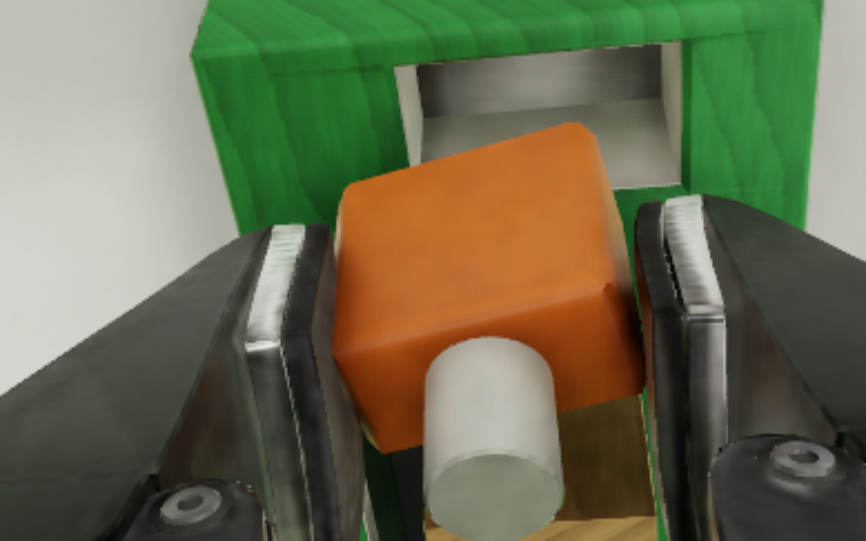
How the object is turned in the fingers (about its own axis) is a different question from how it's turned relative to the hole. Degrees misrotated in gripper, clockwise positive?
-13.4°

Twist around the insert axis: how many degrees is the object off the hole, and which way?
11.9°, counterclockwise

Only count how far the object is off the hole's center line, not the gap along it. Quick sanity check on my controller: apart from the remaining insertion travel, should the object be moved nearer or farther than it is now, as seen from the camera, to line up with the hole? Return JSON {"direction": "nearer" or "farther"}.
{"direction": "nearer"}

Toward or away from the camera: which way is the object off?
Away from the camera

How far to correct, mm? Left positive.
-6.0 mm
